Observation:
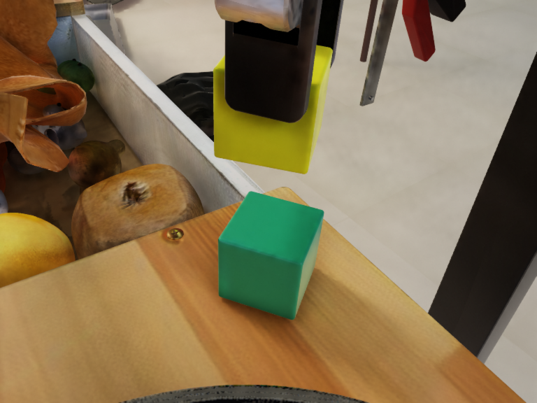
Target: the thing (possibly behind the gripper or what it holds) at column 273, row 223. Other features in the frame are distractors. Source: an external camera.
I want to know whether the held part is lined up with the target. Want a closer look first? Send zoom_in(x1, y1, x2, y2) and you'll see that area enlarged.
zoom_in(150, 60, 370, 280)
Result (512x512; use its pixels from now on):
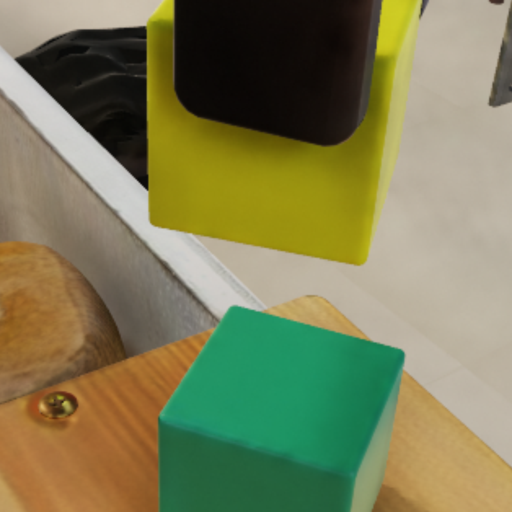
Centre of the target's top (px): (287, 380)
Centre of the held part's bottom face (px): (279, 191)
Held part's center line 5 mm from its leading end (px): (282, 160)
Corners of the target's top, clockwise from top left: (231, 301), (407, 348), (354, 475), (156, 416)
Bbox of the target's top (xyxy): [156, 301, 407, 475]
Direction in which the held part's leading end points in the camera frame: [-0.06, 0.77, 0.64]
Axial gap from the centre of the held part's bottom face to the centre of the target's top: 25.6 mm
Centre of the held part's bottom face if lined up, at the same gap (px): (300, 235)
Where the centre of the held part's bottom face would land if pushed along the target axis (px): (269, 333)

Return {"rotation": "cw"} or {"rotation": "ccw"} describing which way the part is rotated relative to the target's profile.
{"rotation": "ccw"}

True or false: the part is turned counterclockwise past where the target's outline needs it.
True

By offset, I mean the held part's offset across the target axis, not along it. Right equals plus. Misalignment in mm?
-3.3 mm

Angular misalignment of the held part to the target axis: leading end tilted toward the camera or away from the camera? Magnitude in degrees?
Away, 1°

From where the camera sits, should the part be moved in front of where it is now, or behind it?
in front

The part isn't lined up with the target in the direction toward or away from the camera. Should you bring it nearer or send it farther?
Nearer

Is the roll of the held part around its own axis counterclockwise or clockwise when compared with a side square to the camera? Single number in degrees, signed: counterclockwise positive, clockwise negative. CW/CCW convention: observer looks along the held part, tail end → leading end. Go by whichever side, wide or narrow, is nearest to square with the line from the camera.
-11

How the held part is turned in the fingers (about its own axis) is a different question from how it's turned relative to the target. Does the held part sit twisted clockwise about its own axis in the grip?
No
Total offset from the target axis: 11.0 mm
